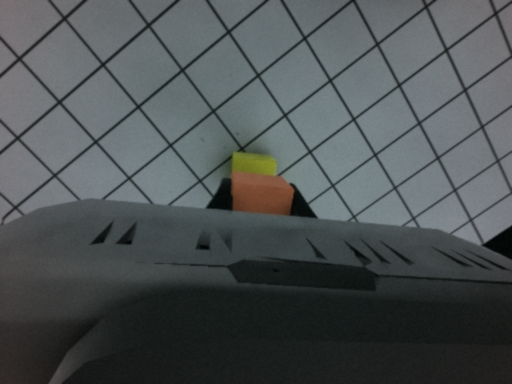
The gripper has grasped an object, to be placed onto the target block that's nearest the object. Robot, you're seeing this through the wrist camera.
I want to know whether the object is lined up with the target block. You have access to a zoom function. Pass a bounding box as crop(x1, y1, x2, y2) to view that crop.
crop(200, 110, 320, 230)
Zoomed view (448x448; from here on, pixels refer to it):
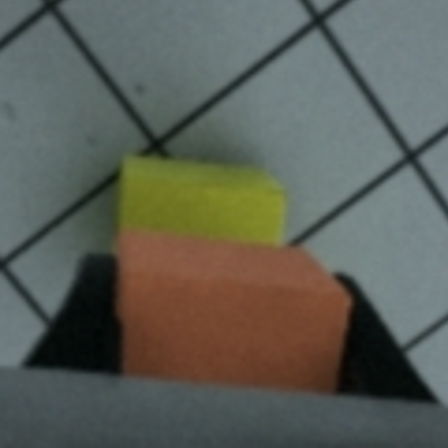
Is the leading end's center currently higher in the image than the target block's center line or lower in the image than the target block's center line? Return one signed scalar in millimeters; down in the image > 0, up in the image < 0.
+5
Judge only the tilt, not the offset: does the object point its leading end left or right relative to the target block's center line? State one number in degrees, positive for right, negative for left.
-1.5
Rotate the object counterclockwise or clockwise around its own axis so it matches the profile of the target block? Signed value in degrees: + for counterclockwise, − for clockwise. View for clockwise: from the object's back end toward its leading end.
+1.3
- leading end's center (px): [202, 326]
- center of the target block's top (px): [196, 266]
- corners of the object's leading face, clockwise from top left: [117, 226], [308, 247], [280, 420], [98, 404]
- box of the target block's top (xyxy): [106, 174, 288, 352]
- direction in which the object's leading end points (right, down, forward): [-0.11, -0.27, 0.96]
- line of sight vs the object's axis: 17.7 degrees
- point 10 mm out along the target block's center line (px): [199, 277]
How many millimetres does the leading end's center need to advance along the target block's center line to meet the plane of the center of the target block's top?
Unclear when looking along the axis: probably 17 to 39 mm. A side view would help.
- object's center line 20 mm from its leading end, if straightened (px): [211, 361]
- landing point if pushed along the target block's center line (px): [193, 291]
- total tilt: 1.6 degrees
